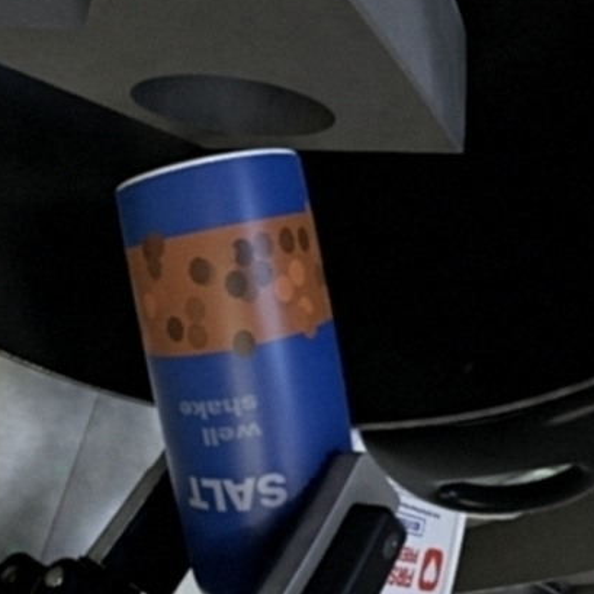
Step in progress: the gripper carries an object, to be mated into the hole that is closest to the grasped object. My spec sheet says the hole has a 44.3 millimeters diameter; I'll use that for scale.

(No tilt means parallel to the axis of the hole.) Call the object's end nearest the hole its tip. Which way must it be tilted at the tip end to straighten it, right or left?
right

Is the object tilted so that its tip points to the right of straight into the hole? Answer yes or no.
no
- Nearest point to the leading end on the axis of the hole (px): (222, 177)
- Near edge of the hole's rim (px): (238, 77)
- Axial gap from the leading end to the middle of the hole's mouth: 14.7 mm
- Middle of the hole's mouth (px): (232, 110)
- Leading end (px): (206, 172)
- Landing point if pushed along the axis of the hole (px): (216, 104)

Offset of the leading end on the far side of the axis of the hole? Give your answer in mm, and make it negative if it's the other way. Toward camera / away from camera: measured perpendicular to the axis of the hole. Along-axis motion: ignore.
-2.7
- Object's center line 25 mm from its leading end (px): (230, 292)
